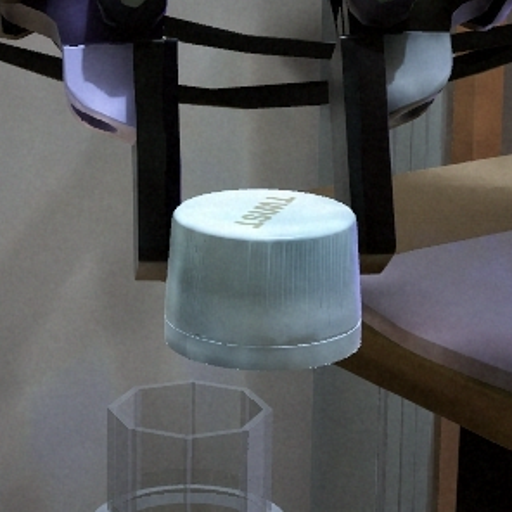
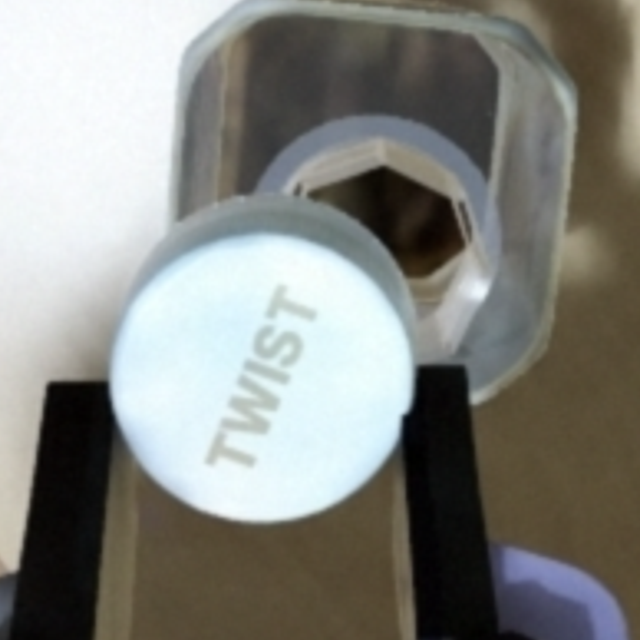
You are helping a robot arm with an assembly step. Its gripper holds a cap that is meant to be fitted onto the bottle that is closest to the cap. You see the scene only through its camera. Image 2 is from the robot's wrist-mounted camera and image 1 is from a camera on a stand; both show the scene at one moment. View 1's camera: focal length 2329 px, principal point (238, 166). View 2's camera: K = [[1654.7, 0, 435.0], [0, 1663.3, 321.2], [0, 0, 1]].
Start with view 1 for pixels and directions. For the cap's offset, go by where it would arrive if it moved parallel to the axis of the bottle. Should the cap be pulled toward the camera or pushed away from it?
pulled

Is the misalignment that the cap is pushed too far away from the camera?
Yes

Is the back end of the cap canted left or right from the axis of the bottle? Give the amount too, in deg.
0.4 degrees right

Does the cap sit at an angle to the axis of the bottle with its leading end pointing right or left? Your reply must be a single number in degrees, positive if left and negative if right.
0.4

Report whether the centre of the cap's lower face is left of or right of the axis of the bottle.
Right

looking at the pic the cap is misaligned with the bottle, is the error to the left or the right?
to the right
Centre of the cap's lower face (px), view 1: (262, 338)
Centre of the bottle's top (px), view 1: (190, 408)
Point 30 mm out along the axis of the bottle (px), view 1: (192, 231)
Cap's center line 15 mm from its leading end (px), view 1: (264, 250)
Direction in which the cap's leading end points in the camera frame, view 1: [-0.02, 0.97, 0.26]
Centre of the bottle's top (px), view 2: (376, 268)
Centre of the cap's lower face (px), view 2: (270, 336)
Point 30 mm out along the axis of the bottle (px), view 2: (384, 320)
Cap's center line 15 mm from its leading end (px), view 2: (263, 368)
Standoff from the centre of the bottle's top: 9.9 mm
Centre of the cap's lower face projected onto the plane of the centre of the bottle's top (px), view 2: (273, 318)
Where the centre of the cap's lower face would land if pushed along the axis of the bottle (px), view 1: (261, 395)

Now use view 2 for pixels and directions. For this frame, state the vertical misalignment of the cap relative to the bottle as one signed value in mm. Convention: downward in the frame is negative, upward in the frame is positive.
-5.7 mm
